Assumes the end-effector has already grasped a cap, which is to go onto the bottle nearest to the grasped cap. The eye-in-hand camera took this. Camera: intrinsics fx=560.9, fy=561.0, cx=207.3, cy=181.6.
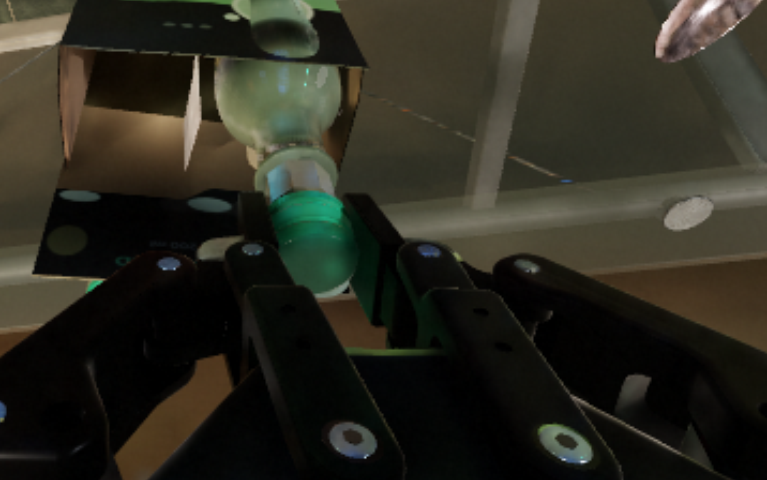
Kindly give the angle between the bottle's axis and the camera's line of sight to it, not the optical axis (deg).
43.9

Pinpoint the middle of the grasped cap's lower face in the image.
[303, 223]

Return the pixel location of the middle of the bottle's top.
[302, 212]

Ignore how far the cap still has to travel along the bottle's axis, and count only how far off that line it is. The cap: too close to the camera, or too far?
Too close

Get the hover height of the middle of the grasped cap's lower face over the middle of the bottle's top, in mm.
6.5

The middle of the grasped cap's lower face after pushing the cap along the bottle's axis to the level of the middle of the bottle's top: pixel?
[300, 208]

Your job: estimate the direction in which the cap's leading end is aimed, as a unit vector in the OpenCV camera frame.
[-0.01, -0.65, 0.76]

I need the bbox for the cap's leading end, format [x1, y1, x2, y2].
[258, 189, 348, 253]

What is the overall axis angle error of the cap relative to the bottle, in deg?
0.7
